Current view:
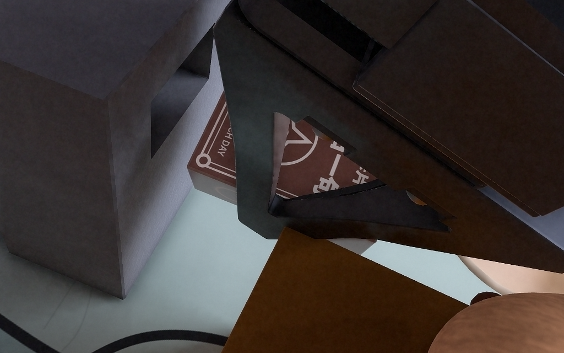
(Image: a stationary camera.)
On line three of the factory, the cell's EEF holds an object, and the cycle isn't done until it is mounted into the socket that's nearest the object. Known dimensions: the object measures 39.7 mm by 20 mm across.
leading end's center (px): [217, 120]
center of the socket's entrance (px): [184, 88]
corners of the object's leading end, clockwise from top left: [242, 49], [244, 82], [193, 188], [185, 167]
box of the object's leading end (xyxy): [185, 49, 244, 188]
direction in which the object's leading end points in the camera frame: [-0.93, -0.37, 0.07]
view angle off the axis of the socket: 72.9°
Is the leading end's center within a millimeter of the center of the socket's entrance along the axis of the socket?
no
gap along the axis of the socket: 1.45 cm
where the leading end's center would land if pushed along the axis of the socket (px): [173, 103]
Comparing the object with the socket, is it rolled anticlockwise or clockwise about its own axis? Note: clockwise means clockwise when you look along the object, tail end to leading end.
anticlockwise
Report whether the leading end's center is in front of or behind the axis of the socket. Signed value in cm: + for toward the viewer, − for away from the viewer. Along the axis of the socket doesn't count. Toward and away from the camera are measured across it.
+0.50
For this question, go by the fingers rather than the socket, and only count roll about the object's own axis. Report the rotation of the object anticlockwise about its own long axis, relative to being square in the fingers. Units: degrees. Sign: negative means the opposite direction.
+20.2
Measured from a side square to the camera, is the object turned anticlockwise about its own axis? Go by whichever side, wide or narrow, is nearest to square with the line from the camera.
no
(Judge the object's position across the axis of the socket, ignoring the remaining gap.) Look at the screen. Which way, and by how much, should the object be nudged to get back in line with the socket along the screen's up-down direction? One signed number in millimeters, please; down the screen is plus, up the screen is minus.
-5.4 mm
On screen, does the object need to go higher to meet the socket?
Yes
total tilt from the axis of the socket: 0.4°
